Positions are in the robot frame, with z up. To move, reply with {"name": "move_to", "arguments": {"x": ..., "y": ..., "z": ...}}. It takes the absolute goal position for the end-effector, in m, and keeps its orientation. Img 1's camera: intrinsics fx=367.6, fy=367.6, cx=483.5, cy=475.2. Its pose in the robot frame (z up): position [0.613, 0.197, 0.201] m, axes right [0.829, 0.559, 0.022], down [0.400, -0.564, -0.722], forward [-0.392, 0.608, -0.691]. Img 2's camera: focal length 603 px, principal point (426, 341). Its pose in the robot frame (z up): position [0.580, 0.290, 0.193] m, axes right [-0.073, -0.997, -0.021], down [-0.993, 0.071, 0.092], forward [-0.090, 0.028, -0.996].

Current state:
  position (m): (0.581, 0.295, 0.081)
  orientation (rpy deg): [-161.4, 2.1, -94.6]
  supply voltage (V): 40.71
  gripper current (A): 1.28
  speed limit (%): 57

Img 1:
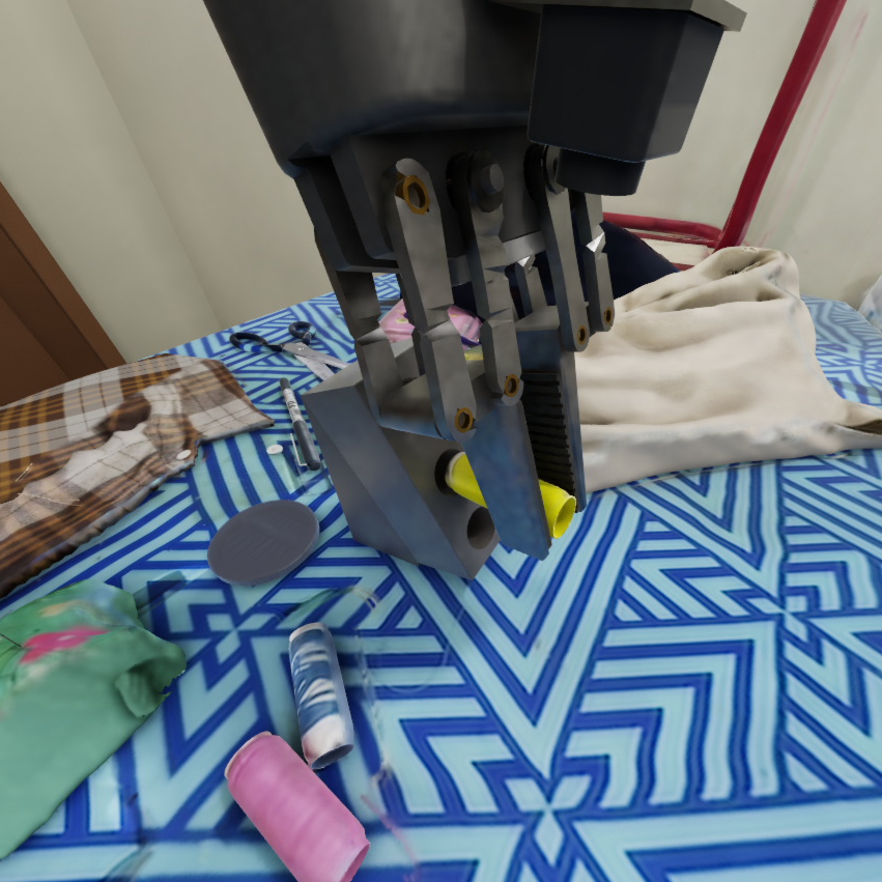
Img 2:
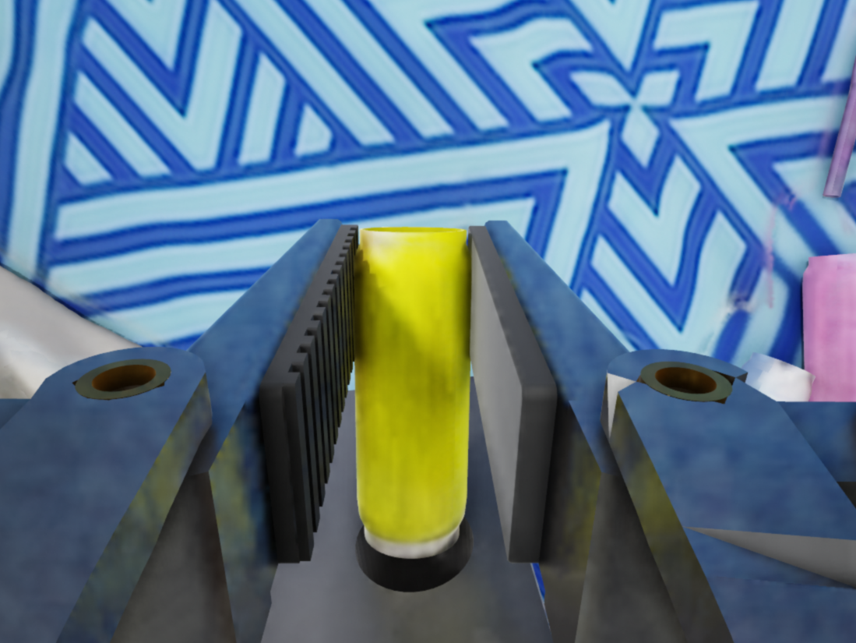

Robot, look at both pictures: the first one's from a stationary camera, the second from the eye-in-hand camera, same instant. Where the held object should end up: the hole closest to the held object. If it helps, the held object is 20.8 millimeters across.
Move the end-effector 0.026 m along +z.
{"name": "move_to", "arguments": {"x": 0.581, "y": 0.295, "z": 0.107}}
